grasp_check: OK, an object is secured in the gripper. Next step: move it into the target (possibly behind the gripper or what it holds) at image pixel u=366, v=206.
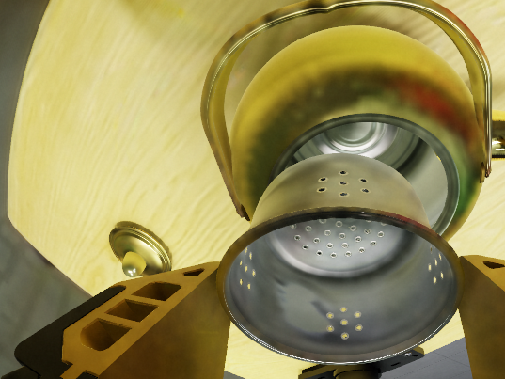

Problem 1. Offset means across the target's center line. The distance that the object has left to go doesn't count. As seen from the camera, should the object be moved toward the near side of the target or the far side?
near
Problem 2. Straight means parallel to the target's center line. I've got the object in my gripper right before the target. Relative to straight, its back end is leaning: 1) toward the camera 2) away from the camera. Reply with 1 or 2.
1
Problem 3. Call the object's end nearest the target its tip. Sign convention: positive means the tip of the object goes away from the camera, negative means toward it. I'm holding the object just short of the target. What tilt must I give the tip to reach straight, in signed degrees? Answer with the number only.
-3.7
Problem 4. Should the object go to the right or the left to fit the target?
It should go to the right.
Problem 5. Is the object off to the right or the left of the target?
It's off to the left.
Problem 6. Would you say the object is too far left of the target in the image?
Yes
